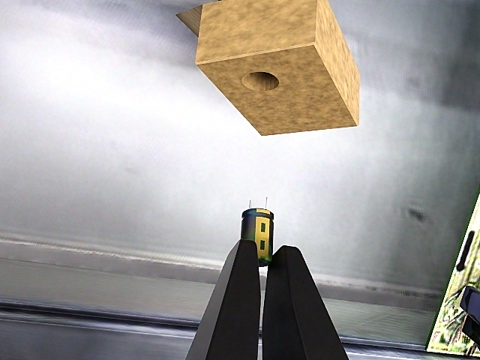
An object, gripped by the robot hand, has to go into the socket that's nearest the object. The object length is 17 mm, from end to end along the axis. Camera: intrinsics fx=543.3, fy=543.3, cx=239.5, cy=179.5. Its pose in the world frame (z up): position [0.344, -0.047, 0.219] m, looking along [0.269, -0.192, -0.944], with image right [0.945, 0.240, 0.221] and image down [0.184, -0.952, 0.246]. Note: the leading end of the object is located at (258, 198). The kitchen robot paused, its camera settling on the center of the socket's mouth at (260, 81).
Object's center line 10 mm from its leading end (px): (257, 234)
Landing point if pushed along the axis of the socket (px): (266, 97)

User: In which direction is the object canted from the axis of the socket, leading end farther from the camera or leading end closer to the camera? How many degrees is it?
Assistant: Farther, 6°

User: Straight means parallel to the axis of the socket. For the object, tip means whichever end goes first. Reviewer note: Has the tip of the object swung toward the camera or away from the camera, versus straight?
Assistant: The tip has swung 6° away from the camera.

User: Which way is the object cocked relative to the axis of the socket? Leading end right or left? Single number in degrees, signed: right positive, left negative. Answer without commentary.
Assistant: -2

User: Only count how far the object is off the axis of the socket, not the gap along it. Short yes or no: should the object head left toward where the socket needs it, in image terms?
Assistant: Yes

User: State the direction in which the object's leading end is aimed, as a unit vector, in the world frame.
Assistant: [0.01, 0.79, -0.62]

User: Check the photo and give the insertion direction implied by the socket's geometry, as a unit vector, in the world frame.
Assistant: [0.00, 0.85, -0.53]

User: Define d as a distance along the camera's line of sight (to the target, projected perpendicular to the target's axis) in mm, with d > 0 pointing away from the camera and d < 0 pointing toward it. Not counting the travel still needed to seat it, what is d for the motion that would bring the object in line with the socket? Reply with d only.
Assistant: -8.4

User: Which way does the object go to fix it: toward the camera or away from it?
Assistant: Toward the camera, 8.4 mm.
